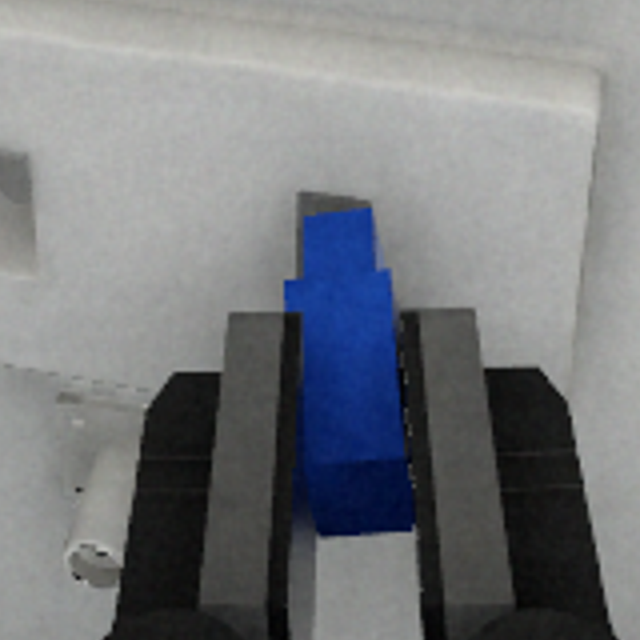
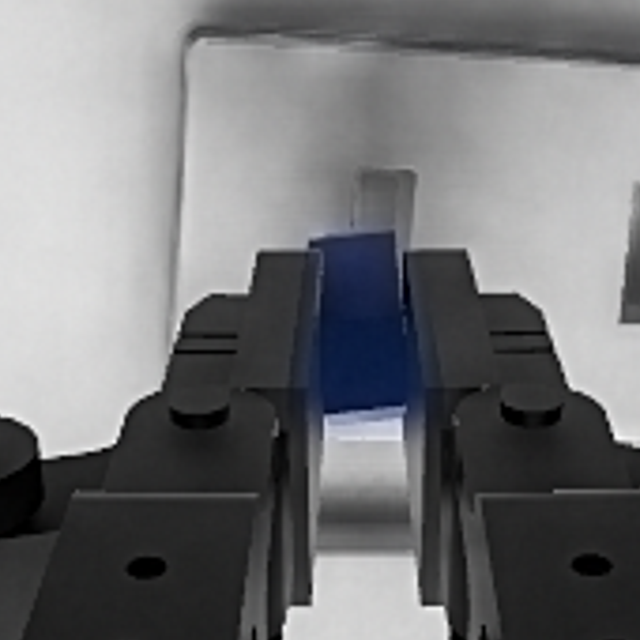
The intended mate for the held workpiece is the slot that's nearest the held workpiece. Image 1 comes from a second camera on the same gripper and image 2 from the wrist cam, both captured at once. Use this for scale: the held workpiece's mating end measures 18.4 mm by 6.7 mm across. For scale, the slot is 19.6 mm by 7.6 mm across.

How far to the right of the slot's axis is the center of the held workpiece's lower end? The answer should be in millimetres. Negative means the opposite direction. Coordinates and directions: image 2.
-4
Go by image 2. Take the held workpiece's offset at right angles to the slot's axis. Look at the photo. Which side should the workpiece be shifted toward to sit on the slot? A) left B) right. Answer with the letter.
B
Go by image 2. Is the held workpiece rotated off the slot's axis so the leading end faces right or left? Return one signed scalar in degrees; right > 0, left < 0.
10.0
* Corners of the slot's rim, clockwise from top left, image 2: (356, 166), (417, 169), (404, 324), (345, 323)
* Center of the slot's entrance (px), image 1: (332, 265)
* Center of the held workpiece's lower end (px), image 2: (362, 307)
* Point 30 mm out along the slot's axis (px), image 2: (436, 305)
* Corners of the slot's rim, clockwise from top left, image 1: (296, 190), (371, 201), (366, 338), (295, 326)
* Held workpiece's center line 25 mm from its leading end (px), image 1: (360, 492)
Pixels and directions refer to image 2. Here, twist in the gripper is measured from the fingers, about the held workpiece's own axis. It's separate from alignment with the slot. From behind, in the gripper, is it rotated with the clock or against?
against
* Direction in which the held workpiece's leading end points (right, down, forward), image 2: [0.02, -0.16, 0.99]
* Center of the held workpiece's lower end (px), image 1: (354, 279)
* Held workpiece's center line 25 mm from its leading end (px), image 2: (362, 363)
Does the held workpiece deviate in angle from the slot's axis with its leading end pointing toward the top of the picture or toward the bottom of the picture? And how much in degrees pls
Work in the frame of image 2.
Down, 0.8°
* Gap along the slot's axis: 7 mm
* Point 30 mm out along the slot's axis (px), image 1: (279, 503)
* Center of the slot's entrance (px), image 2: (381, 246)
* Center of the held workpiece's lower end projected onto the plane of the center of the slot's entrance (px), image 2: (351, 293)
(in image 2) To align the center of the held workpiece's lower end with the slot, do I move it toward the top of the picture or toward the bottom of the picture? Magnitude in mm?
Up, 6 mm
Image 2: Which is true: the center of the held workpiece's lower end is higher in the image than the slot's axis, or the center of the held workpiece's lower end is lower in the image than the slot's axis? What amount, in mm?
Lower, 6 mm
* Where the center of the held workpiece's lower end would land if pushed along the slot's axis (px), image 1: (364, 228)
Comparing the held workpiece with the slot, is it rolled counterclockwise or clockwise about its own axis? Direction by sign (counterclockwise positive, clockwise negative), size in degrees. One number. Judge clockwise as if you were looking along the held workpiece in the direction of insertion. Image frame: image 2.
11.0
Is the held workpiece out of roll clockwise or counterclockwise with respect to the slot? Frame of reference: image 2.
Counterclockwise
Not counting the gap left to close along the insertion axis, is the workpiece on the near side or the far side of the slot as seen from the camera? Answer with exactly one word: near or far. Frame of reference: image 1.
near
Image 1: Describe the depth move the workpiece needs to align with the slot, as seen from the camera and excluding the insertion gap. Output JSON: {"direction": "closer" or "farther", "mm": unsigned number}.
{"direction": "farther", "mm": 6}
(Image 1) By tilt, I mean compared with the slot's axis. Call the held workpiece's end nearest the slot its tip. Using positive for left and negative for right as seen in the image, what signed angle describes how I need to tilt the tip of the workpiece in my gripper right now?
-9.9°
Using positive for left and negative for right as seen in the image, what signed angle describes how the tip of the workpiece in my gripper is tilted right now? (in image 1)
9.9°
